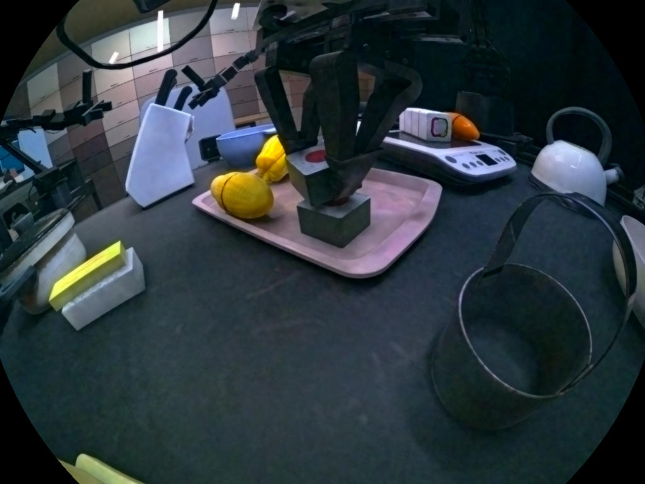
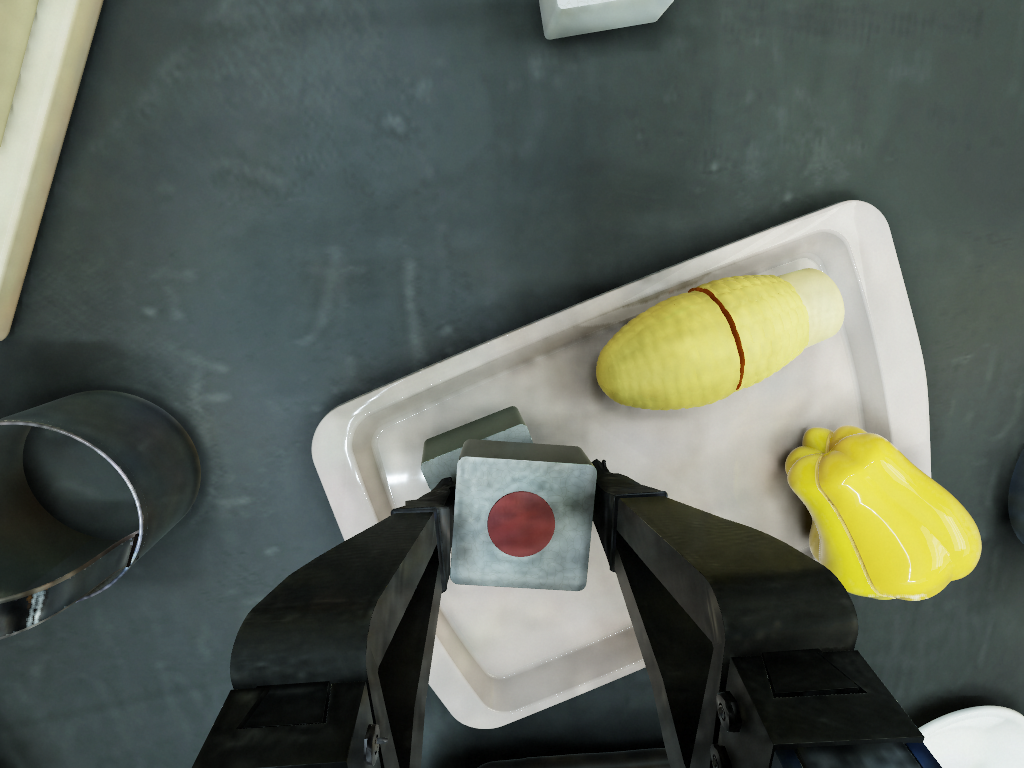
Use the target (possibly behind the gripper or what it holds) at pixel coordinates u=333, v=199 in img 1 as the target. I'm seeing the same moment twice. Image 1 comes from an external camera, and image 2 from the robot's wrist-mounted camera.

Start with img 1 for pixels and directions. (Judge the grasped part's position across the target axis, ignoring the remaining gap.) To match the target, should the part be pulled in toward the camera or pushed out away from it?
Pulled in

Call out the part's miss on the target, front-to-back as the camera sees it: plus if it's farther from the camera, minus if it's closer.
+6.4 mm

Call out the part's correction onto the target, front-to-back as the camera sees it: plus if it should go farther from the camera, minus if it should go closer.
-6.4 mm

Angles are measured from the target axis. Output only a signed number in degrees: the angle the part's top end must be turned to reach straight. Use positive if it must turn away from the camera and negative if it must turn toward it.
8.8

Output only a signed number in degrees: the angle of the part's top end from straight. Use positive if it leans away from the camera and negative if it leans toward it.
-8.8

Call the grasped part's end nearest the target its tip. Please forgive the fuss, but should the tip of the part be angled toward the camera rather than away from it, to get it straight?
Yes

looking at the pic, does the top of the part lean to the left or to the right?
left

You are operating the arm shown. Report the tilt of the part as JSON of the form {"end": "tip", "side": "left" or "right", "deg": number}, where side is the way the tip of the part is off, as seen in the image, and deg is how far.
{"end": "tip", "side": "right", "deg": 3.6}

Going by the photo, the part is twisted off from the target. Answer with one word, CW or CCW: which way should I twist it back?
CCW

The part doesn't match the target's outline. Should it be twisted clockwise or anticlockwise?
anticlockwise

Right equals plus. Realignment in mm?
4.9 mm

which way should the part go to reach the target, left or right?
right

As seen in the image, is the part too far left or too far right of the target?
Too far left

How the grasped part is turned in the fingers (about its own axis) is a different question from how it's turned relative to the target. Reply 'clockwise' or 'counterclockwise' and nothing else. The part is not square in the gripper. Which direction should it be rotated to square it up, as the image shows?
counterclockwise

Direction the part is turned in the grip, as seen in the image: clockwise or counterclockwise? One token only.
clockwise
